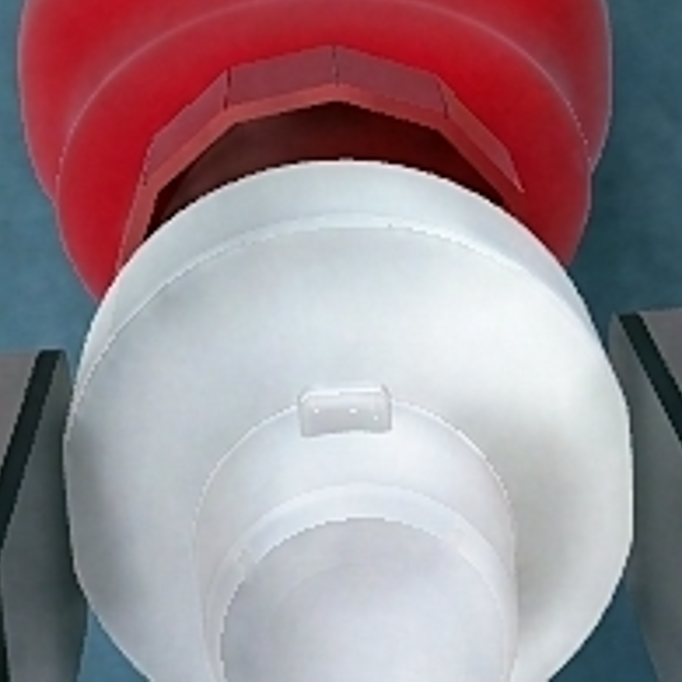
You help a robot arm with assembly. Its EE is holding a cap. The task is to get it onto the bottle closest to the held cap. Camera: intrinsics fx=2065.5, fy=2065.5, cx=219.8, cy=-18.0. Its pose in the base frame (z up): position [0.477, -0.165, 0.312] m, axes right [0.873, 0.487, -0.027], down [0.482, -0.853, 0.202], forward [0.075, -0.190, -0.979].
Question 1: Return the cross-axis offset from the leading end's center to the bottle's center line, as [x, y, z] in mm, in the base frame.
[-3.6, 5.0, 0.0]

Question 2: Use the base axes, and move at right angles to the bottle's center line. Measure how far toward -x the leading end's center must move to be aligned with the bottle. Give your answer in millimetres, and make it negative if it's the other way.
4

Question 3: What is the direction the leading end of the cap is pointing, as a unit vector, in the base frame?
[-0.01, 0.00, -1.00]

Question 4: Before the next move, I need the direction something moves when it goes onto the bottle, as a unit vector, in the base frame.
[0.00, 0.00, -1.00]

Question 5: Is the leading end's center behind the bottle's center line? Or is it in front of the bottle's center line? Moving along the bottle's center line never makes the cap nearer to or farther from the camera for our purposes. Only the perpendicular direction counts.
Behind
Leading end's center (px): (341, 412)
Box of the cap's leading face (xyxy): [77, 158, 605, 652]
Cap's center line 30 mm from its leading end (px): (358, 604)
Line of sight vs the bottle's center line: 20°
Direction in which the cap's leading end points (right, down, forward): [0.02, -0.21, 0.98]
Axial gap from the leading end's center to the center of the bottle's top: 10 mm
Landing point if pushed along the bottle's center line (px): (337, 364)
